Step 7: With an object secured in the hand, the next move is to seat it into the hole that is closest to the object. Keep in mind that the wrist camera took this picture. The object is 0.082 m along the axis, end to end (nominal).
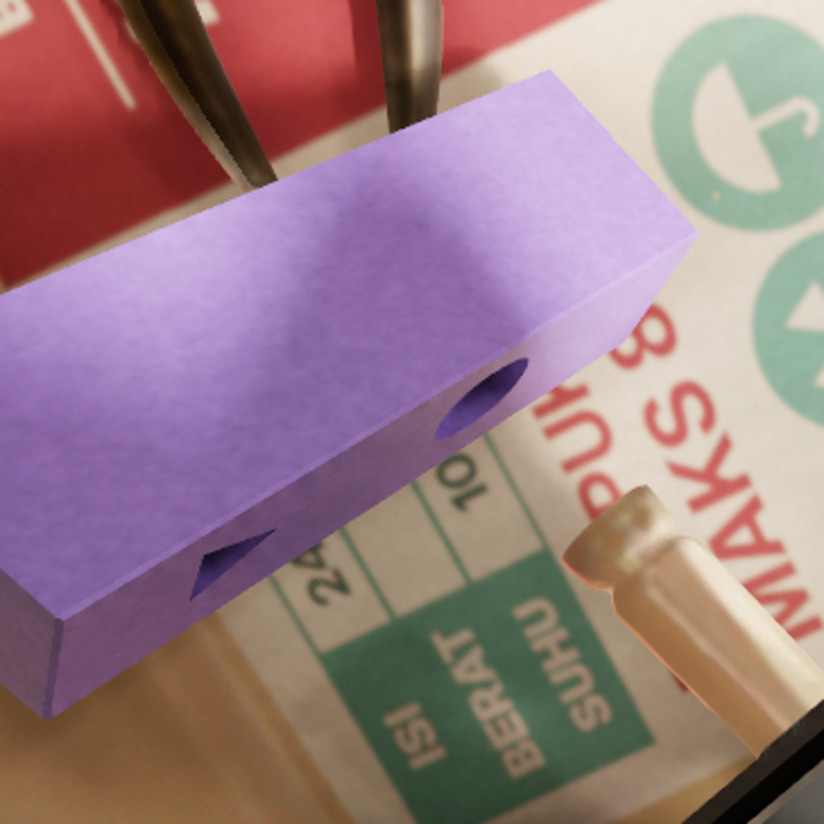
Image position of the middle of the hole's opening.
(482, 398)
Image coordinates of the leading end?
(601, 520)
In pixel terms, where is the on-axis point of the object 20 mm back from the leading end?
(710, 631)
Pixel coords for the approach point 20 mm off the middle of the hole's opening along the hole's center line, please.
(595, 513)
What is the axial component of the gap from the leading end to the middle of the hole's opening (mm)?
21.4
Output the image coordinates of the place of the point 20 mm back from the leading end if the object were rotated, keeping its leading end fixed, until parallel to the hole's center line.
(710, 631)
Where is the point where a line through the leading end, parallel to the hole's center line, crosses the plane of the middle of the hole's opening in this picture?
(478, 395)
